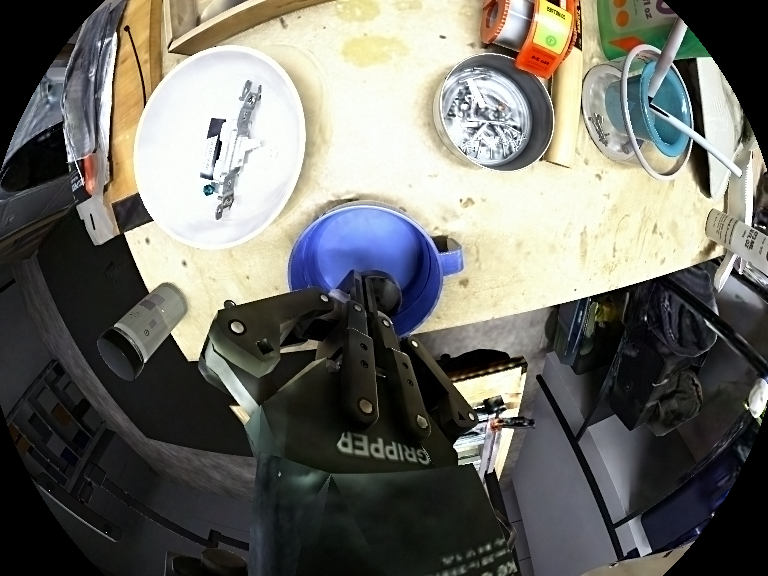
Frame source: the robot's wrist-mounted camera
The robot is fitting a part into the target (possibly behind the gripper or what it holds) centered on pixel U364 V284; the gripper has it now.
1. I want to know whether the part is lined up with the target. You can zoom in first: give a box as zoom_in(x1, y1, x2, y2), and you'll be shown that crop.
zoom_in(250, 110, 530, 390)
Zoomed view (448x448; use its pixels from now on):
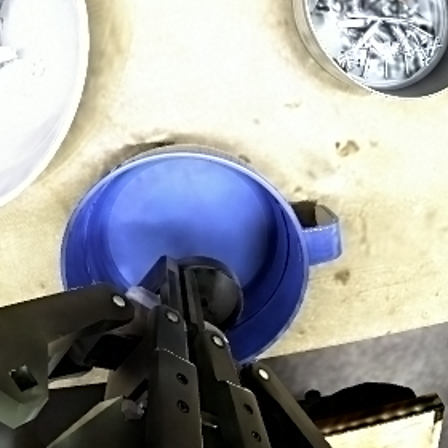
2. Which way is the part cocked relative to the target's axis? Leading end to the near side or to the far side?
Near side
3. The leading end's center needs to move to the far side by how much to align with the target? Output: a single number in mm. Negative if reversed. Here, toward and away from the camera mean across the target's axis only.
-4.1
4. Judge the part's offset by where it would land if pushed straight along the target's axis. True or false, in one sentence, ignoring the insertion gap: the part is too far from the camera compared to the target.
True, it is too far from the camera.
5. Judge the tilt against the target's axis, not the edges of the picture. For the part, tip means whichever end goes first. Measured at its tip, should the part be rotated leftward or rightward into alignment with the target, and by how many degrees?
Rightward, 6.4°
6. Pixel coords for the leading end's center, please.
[194, 295]
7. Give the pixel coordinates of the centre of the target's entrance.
[183, 278]
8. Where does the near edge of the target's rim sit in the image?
[191, 157]
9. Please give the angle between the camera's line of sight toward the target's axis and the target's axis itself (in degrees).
27.3°
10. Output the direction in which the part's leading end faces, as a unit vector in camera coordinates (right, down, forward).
[-0.12, -0.56, 0.82]
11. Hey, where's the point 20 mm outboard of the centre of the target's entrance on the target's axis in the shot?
[181, 302]
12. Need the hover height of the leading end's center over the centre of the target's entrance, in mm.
6.5 mm
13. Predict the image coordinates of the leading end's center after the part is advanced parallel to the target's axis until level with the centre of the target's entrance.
[195, 287]
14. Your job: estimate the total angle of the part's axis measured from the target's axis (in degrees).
8.7°
